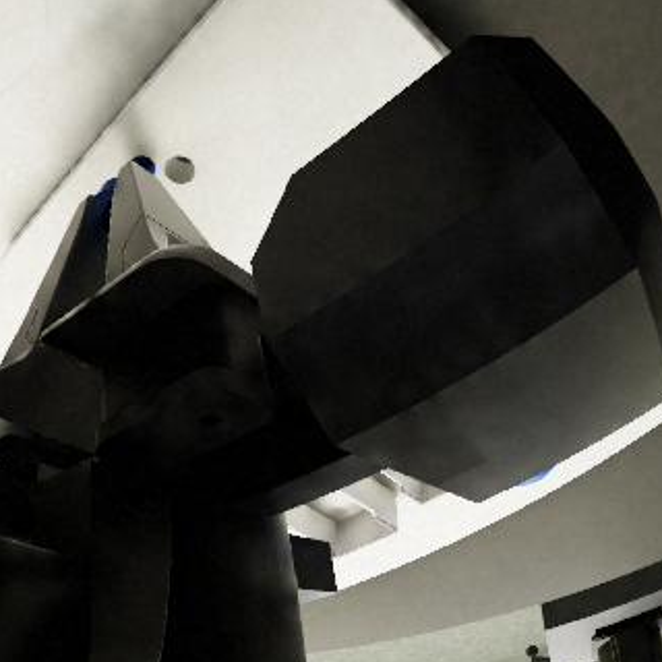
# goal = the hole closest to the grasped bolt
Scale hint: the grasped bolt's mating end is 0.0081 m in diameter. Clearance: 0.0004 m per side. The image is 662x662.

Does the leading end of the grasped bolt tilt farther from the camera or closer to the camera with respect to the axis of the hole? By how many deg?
Can't tell exactly from this view: probably between 13° closer and 24° farther. I'd look again from closer, or from another side.
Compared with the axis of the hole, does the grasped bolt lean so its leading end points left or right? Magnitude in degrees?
Hard to tell from this view: somewhere between 7° left and 29° right. I'd look again from closer, or from another side.
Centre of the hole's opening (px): [179, 170]
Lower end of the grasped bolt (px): [142, 167]
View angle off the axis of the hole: 28°
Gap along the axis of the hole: 2.0 mm
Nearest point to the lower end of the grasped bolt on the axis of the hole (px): [178, 173]
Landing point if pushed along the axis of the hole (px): [143, 164]
